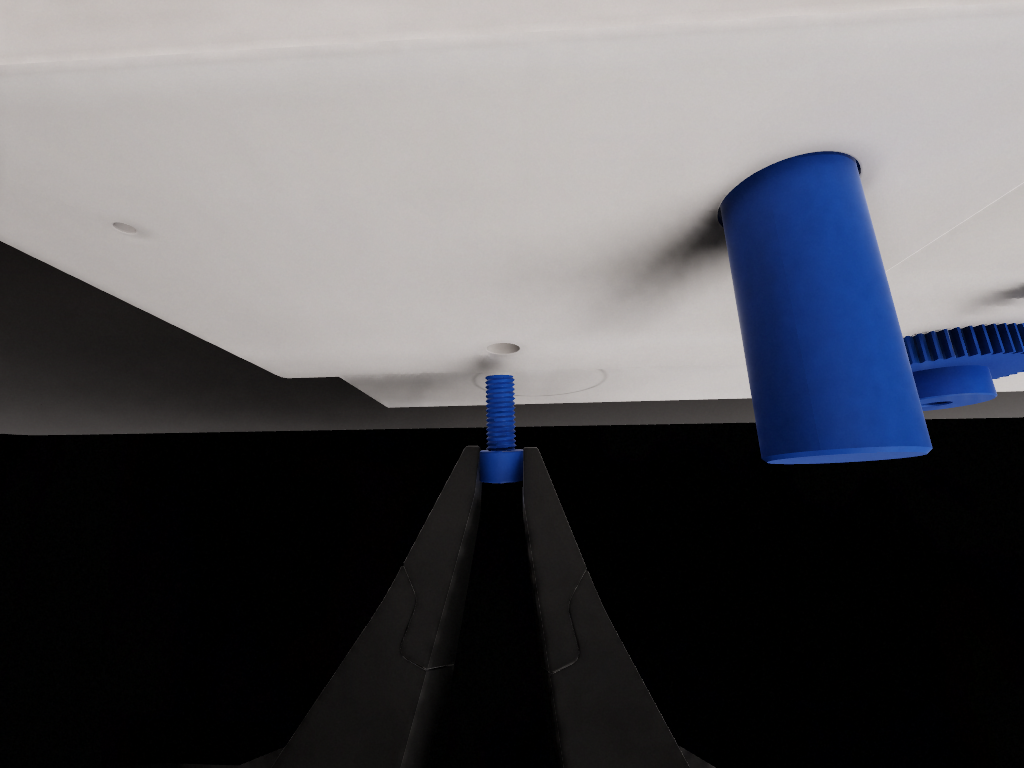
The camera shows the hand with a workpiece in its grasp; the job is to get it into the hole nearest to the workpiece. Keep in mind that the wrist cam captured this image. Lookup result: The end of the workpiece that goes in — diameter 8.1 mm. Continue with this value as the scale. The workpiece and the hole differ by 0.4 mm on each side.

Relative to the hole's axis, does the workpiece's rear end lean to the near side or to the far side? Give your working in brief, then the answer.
If it were straight, the workpiece would be seen about 74° from end-on
It's seen about 83° from end-on
Its rear end leans 83 - 74 = 9° to the far side, so its leading end points to the near side
Answer: far side

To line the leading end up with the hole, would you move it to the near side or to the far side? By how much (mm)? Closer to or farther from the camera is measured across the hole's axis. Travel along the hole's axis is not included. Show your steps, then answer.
Leading end at [499, 376], hole at [503, 349]
Gap along the axis ≈ 7.0 mm
Pushed straight in, it lands at [499, 352]
Its miss has a component of 3.5 px to the far side
Scale that way ≈ 1.2 px/mm
Offset = 3.5 / 1.2 = 2.9 mm
Answer: 2.9 mm to the near side

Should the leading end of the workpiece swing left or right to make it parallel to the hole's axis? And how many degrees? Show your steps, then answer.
Leading end at [499, 376]
20 mm back along its center line: [501, 449]
If it were straight, that would be at [500, 449]
The difference has a component of 0.7 px right
At about 3.71 px/mm, that's 0.7 / 3.71 = 0.2 mm
Its rear end leans asin(0.2 / 20) = 1° that way, so its leading end points left
Answer: 1 degree right
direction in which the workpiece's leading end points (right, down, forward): [-0.02, -0.99, 0.10]
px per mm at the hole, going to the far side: 1.2
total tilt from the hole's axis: 9 degrees
